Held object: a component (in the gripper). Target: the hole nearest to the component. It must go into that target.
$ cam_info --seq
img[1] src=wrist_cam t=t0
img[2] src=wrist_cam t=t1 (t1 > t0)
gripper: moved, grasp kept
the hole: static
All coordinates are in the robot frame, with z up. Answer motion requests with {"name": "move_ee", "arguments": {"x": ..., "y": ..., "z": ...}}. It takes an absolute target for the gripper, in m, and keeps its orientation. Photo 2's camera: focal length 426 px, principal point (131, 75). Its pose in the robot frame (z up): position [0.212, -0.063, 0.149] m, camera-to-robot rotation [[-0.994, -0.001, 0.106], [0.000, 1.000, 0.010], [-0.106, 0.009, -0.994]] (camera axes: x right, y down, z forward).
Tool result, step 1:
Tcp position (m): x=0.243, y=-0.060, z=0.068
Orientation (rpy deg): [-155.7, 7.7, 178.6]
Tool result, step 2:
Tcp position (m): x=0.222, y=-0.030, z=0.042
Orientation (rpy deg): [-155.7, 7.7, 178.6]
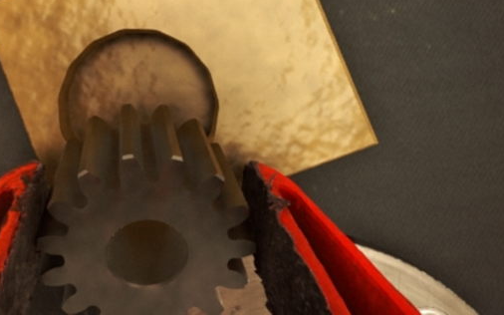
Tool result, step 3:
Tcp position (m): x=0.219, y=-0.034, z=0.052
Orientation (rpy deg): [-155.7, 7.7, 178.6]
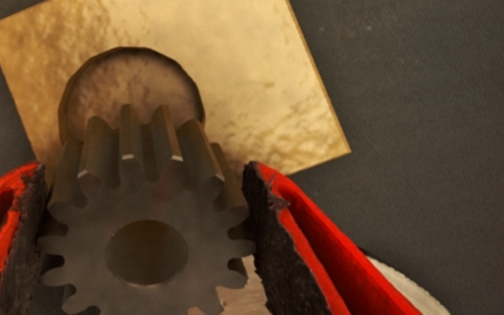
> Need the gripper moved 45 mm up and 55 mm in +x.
{"name": "move_ee", "arguments": {"x": 0.274, "y": -0.034, "z": 0.097}}

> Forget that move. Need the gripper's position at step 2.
x=0.222, y=-0.030, z=0.042
